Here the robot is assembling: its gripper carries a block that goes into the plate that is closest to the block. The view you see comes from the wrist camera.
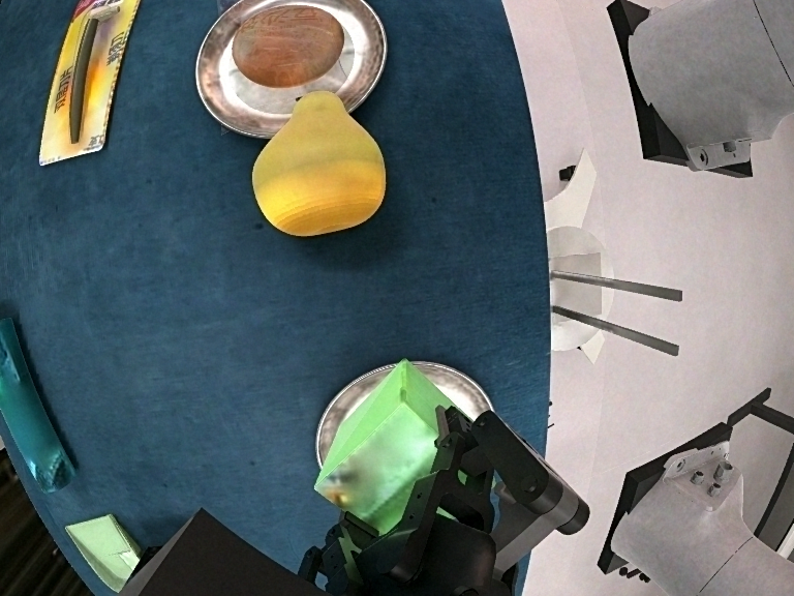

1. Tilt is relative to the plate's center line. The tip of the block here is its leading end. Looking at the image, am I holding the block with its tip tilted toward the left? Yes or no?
No
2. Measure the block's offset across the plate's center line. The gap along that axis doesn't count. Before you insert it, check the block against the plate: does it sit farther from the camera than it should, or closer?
Closer
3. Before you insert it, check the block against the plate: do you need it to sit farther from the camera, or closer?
Farther
